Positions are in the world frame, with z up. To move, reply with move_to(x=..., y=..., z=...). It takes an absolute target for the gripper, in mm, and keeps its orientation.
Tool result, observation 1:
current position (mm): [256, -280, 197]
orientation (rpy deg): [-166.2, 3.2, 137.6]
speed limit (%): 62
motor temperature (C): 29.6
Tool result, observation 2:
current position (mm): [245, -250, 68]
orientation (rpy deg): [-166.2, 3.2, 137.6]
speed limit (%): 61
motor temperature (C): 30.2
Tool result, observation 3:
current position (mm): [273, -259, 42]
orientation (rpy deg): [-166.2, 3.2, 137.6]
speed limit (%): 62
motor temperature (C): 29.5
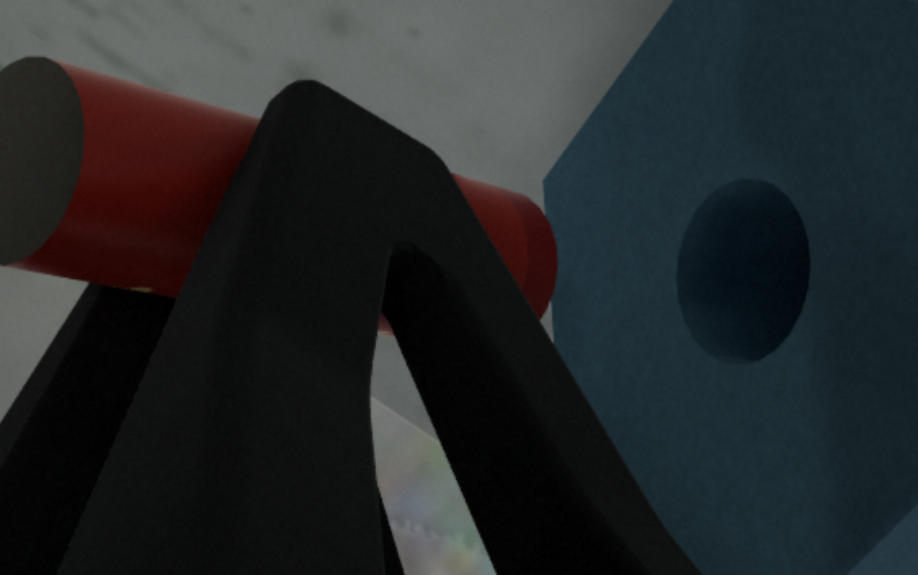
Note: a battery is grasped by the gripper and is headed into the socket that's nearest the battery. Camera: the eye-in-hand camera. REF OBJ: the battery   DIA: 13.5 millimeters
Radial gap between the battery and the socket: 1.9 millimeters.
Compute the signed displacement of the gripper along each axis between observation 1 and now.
[17, 21, -155]
